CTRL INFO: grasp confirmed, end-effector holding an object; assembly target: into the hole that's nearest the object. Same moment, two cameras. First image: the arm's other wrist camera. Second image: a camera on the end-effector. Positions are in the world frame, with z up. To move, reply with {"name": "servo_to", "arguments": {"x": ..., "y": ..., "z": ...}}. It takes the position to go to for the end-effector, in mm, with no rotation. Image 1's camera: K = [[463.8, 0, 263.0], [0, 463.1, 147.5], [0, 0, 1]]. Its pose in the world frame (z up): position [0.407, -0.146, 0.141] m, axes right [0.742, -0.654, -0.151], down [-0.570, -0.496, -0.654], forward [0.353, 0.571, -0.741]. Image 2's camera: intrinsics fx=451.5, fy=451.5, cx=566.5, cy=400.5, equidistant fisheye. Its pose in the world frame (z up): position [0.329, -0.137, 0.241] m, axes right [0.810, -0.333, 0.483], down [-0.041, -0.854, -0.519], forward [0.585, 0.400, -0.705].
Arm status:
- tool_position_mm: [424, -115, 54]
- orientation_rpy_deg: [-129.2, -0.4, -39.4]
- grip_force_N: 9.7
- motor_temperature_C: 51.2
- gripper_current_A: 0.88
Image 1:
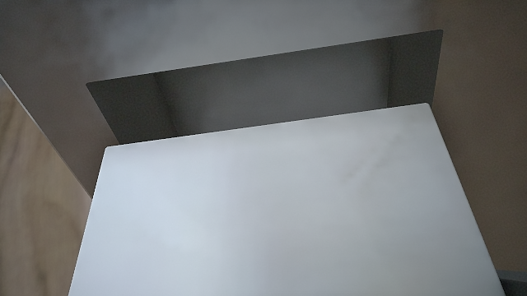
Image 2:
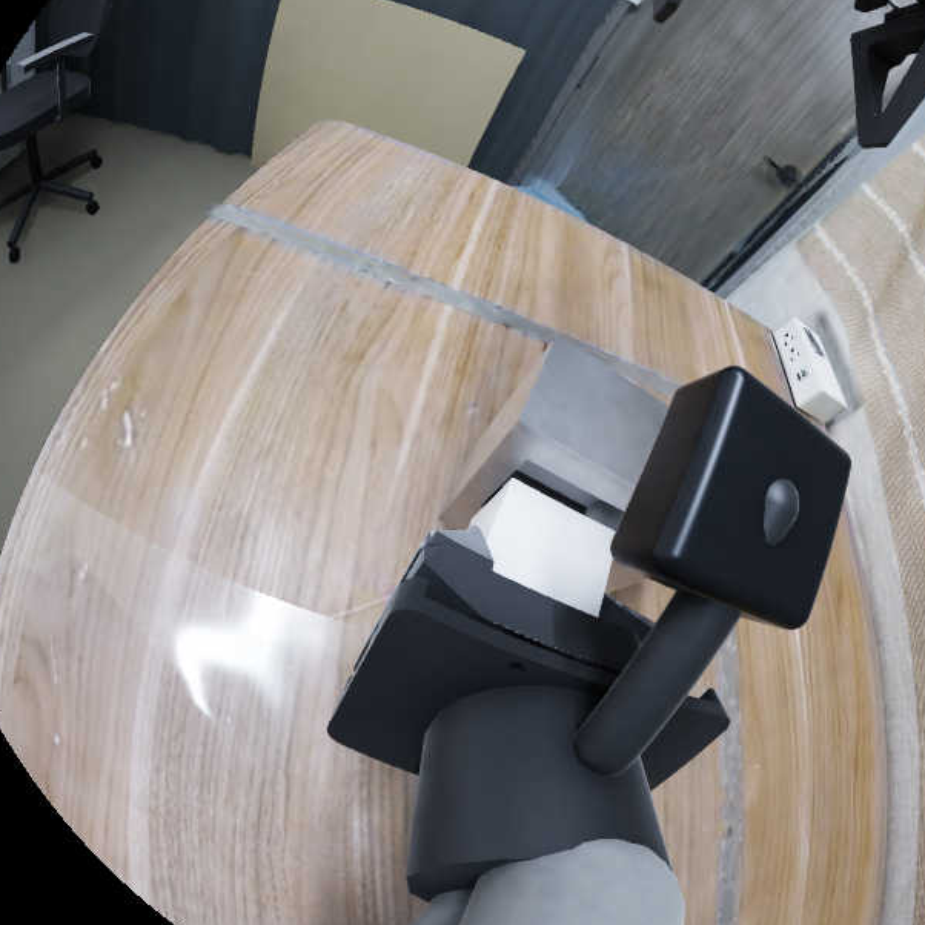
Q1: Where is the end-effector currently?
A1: [424, -115, 54]
